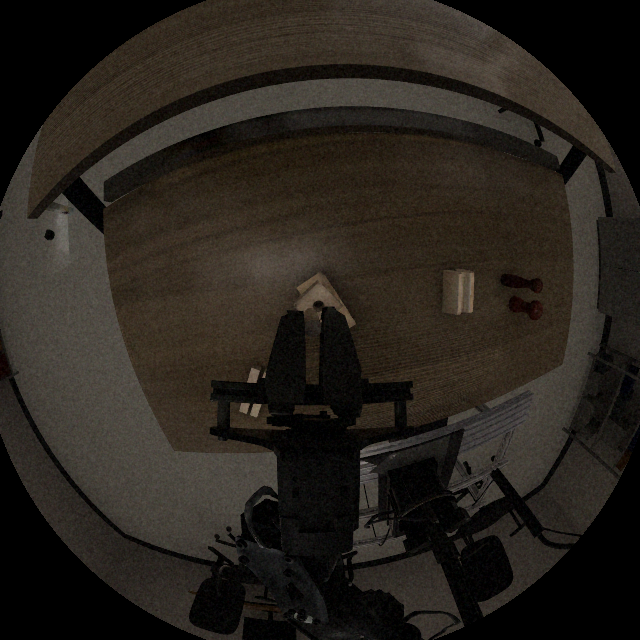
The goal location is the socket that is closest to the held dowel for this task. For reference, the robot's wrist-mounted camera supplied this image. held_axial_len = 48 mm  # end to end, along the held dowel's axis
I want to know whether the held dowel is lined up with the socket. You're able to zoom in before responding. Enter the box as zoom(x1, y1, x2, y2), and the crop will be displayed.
zoom(250, 270, 350, 370)
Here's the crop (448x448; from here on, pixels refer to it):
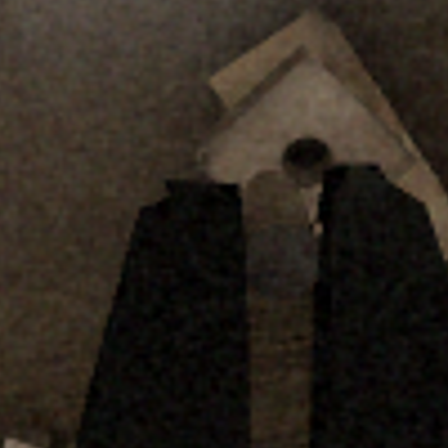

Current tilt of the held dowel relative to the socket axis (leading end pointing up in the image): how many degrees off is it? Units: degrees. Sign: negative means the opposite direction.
-4
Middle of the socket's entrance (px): (307,162)
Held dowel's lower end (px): (271,198)
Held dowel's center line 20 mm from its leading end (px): (275,220)
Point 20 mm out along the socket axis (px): (312,185)
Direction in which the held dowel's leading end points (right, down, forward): [-0.06, -0.17, 0.98]
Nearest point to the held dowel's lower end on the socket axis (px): (315,198)
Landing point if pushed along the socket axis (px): (270,162)
